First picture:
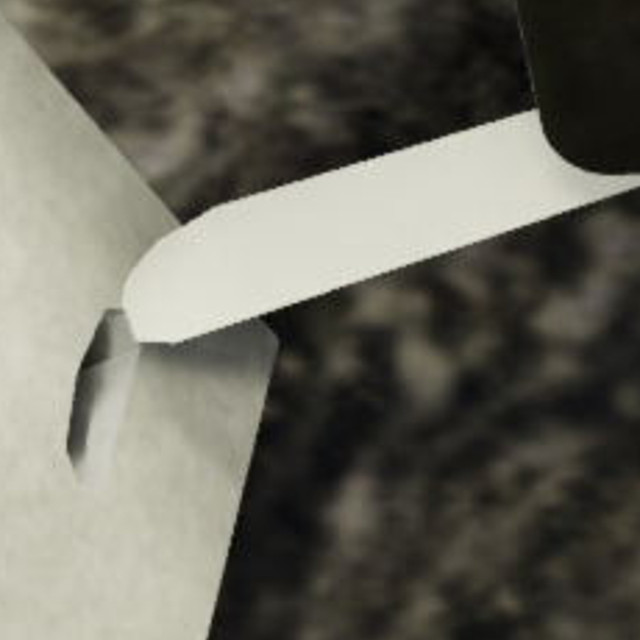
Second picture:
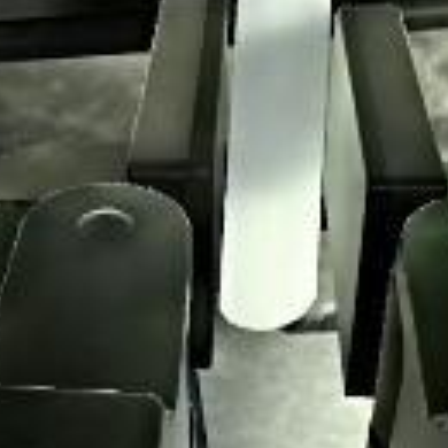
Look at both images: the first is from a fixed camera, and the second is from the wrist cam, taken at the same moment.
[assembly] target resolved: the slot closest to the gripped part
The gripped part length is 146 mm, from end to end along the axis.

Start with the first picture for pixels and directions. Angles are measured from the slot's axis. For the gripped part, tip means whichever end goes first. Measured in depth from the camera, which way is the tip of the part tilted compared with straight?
Toward the camera
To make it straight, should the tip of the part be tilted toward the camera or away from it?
The tip should be tilted 2° away from the camera.
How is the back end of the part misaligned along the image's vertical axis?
Tilted down
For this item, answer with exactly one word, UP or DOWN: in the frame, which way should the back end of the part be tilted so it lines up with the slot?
UP
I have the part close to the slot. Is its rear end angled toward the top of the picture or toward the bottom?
Bottom
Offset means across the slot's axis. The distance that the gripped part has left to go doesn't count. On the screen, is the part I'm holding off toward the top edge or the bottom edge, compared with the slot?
top
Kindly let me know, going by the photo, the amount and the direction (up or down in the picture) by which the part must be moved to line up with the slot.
Down, 5.2 mm
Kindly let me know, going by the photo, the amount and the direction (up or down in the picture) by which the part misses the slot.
Up, 5.2 mm
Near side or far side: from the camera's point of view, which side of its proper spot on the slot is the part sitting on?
Far side
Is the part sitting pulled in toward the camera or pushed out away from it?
Pushed out away from the camera, 7.1 mm.
